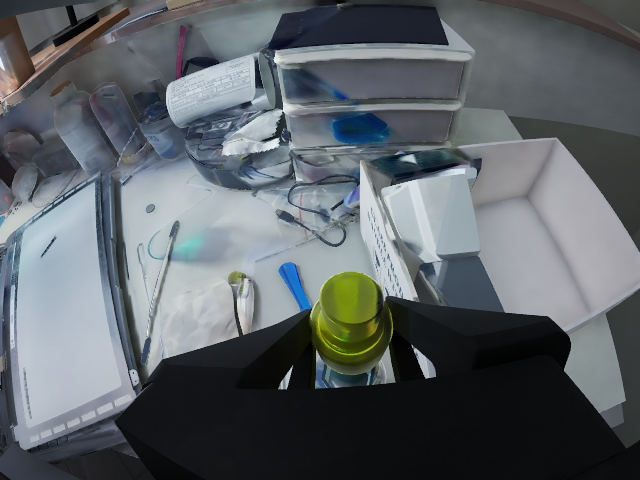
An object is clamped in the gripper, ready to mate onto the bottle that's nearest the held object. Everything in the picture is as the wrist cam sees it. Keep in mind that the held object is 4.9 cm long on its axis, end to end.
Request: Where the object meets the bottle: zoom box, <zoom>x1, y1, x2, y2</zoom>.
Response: <zoom>250, 220, 460, 430</zoom>
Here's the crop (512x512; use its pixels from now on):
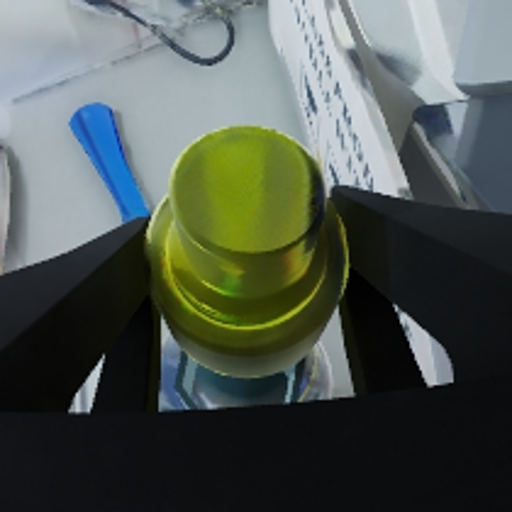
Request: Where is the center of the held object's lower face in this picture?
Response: (245, 293)
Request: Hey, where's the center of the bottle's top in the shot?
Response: (240, 374)
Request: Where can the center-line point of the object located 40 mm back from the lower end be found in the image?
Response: (247, 216)
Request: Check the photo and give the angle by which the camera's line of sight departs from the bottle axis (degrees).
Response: 9°
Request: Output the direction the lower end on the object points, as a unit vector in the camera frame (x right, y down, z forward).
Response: [0.08, 0.52, 0.85]
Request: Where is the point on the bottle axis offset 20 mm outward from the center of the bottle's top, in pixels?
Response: (240, 353)
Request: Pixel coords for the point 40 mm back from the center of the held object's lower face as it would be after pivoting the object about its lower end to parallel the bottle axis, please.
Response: (247, 202)
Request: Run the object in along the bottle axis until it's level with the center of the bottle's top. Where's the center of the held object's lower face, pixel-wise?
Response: (244, 313)
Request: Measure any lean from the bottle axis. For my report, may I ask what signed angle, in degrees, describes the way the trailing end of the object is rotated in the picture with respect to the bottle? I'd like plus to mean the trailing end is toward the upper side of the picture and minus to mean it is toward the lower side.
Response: -2°
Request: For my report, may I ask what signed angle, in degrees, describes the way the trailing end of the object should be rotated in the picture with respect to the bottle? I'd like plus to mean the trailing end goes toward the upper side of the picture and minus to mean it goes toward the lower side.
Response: +2°
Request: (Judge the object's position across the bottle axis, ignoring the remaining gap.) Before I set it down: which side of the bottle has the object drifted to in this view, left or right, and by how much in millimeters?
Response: Right, 1.1 millimeters
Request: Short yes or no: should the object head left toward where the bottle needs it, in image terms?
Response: Yes
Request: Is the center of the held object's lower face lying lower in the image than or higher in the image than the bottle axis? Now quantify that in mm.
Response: higher, 11.2 mm
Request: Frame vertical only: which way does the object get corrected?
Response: Toward the bottom
